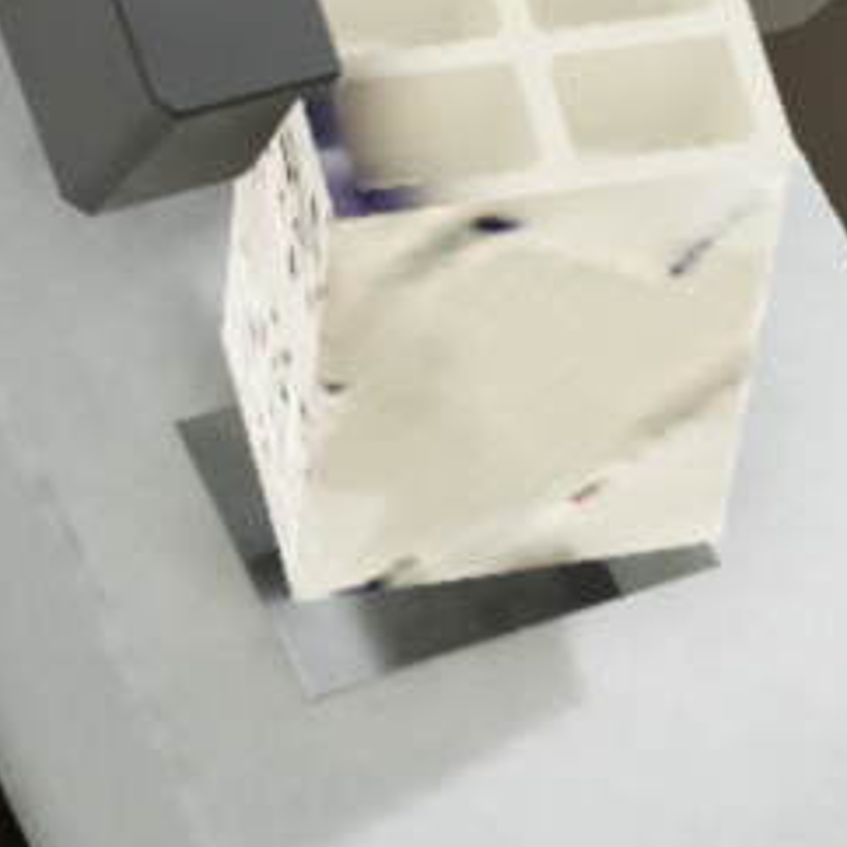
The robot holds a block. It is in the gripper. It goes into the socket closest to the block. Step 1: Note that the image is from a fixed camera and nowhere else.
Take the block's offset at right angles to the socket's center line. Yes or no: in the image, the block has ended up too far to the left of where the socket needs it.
No
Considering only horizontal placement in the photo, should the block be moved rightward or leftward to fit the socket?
It should be moved leftward.
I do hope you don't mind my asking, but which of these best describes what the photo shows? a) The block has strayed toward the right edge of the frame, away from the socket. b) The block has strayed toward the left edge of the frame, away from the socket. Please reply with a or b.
a
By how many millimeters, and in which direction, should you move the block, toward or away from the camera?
1.4 mm away from the camera
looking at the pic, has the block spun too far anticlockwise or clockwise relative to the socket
clockwise
